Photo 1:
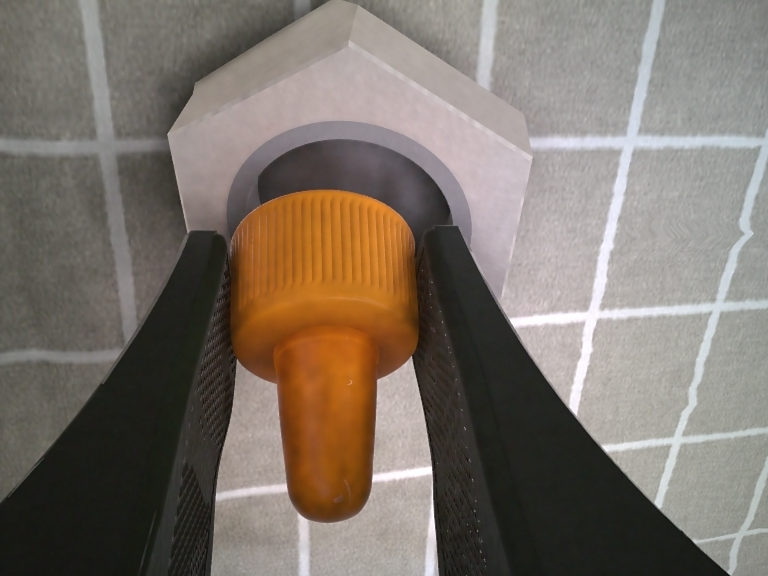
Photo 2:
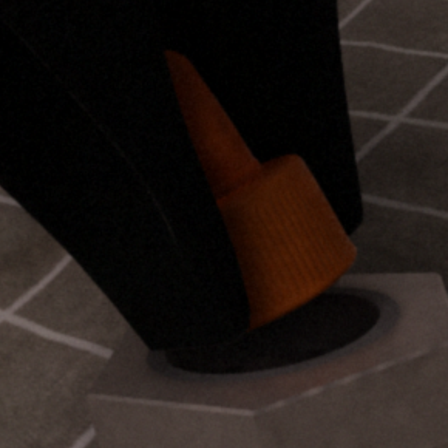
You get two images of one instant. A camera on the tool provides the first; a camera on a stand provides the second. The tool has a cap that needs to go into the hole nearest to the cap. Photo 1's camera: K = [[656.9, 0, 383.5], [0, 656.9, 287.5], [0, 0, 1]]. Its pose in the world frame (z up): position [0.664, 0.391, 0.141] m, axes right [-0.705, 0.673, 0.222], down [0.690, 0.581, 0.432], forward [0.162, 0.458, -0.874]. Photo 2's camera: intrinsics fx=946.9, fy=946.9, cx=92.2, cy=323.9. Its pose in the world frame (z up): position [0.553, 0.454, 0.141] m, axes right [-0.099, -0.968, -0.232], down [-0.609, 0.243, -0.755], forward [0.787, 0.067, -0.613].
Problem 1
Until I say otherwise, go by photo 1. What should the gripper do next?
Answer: Swing the cap's rear end 10° to the left and 11° nearer to the camera, pivoting on its leading end. Shift the cap 3.7 mm to the right. Then push it straight in.
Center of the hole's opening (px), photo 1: (348, 232)
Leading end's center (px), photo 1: (323, 251)
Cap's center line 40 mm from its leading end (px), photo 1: (331, 475)
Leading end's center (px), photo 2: (273, 293)
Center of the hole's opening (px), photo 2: (269, 330)
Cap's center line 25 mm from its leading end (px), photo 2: (206, 168)
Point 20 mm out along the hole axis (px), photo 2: (245, 221)
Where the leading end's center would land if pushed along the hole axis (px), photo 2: (280, 322)
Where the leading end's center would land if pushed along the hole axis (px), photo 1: (327, 232)
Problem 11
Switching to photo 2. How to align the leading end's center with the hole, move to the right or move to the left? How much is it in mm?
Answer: Left, 2.1 mm
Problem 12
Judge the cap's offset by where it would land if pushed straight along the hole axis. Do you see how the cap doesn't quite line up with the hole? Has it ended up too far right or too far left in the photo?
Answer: It's ended up too far right.
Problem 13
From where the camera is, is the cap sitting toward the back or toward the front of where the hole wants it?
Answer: back
